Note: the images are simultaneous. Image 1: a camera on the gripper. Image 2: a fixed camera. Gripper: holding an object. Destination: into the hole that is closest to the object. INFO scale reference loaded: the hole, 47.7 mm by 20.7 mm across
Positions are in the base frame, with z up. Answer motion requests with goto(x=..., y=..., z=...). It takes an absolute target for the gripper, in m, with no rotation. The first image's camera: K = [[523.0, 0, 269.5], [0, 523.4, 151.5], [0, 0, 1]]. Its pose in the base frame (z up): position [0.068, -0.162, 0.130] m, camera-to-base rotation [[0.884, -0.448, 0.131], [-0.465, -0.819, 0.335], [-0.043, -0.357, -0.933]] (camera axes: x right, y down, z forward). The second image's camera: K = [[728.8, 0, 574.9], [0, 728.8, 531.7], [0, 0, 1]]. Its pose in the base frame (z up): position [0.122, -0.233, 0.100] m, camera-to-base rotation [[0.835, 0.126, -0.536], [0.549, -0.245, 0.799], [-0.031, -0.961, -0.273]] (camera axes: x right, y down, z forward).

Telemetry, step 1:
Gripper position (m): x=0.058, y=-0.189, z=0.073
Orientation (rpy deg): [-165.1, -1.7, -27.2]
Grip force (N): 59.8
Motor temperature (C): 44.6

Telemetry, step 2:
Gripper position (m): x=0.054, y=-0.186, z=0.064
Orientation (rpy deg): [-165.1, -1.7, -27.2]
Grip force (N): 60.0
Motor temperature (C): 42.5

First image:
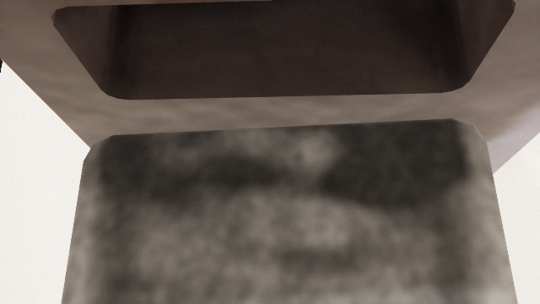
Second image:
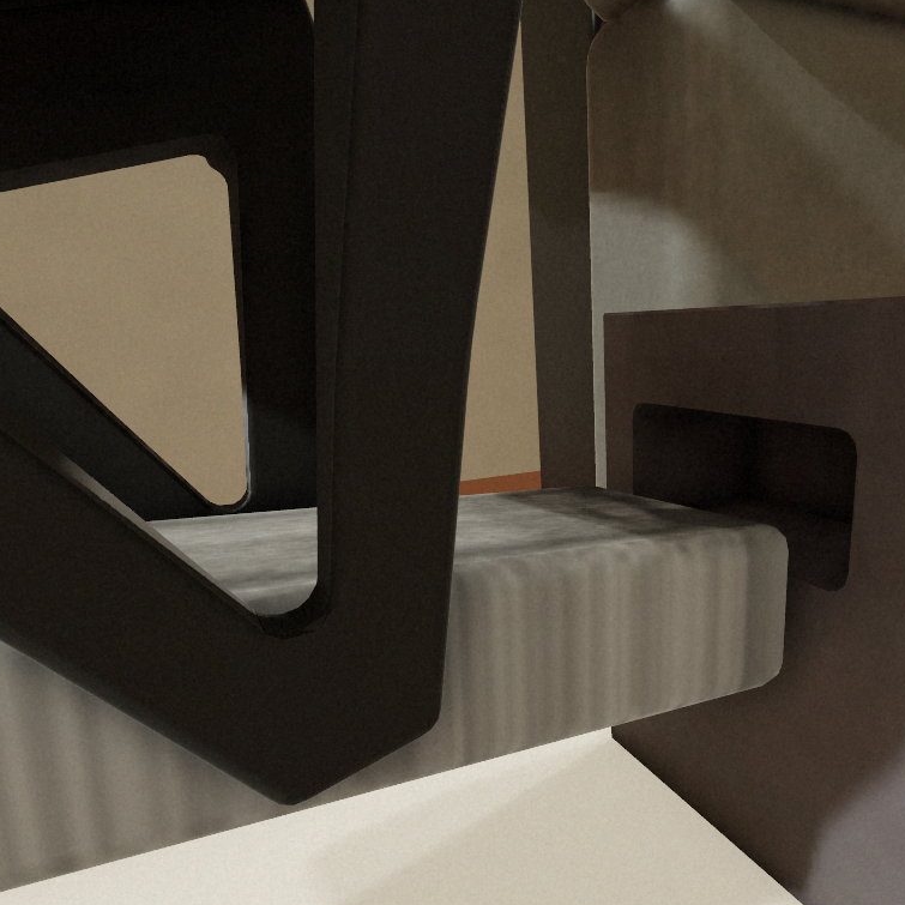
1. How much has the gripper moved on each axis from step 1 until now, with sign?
x=-0.004, y=0.003, z=-0.009

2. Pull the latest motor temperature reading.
42.5 C
